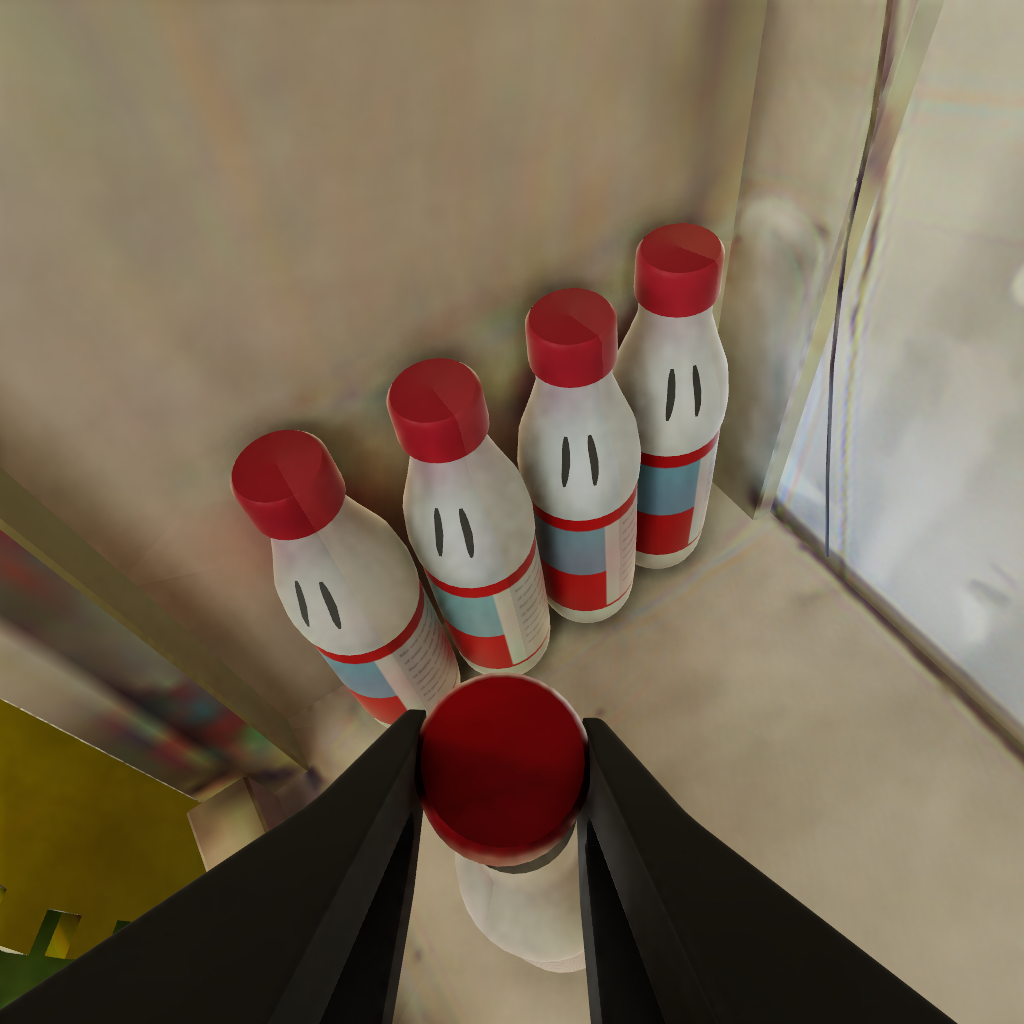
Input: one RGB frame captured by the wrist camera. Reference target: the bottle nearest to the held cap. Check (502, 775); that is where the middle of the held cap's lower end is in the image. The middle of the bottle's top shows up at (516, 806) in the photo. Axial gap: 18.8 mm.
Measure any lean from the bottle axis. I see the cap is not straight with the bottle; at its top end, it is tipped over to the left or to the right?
It is tipped to the right.
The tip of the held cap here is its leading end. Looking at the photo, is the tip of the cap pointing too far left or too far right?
It's pointing too far left.
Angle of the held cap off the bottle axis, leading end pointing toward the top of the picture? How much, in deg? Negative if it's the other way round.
5.3
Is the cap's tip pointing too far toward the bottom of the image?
No
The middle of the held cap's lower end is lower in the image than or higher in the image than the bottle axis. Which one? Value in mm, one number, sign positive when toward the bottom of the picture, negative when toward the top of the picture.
0
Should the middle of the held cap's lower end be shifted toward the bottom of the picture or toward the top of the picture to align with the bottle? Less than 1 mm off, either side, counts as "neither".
neither
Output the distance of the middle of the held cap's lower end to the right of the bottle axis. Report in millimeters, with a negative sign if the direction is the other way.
0
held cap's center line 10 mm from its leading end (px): (502, 763)
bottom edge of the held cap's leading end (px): (501, 867)
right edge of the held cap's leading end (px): (584, 774)
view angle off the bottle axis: 13.6°
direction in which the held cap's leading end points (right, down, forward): [-0.02, 0.48, 0.87]
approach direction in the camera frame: [0.11, 0.56, 0.82]
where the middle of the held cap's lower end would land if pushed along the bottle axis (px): (515, 803)
